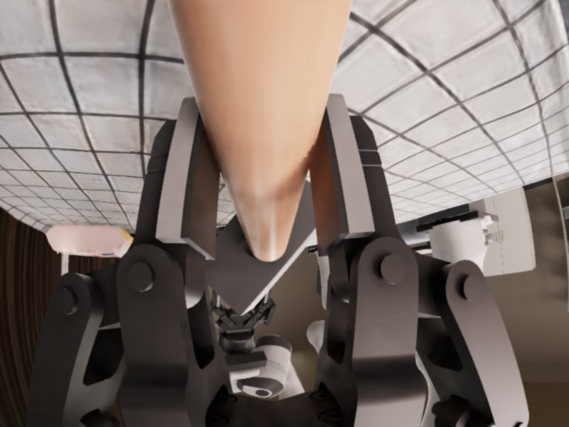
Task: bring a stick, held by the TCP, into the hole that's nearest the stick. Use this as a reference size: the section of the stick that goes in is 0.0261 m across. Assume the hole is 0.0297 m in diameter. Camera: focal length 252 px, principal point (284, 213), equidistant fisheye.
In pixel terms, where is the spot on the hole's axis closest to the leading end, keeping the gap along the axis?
(260, 237)

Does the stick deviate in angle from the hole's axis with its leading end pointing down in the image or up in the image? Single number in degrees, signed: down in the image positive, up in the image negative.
6

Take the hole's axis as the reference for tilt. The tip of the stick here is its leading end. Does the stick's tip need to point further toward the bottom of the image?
No

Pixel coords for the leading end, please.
(268, 243)

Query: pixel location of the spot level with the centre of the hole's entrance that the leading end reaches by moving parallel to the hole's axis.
(268, 243)

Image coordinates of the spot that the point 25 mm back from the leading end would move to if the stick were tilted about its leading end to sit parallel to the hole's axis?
(261, 238)

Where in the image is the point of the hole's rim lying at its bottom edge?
(260, 259)

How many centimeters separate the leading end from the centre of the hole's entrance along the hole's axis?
Hard to tell from nearly end-on: about 0 to 1.6 cm. A look from the side would settle it.

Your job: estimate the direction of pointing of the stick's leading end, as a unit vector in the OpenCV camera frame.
[-0.05, 0.33, 0.94]

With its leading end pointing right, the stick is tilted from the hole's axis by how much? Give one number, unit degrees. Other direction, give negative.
-9

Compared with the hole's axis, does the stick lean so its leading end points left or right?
Left

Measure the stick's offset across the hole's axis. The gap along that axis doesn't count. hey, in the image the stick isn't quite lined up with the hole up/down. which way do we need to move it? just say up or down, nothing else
up

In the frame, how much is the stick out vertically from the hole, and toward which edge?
4 mm, toward the bottom edge

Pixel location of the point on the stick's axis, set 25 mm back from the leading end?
(267, 234)

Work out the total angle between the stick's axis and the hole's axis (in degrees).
11

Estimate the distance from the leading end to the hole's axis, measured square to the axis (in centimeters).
0.7
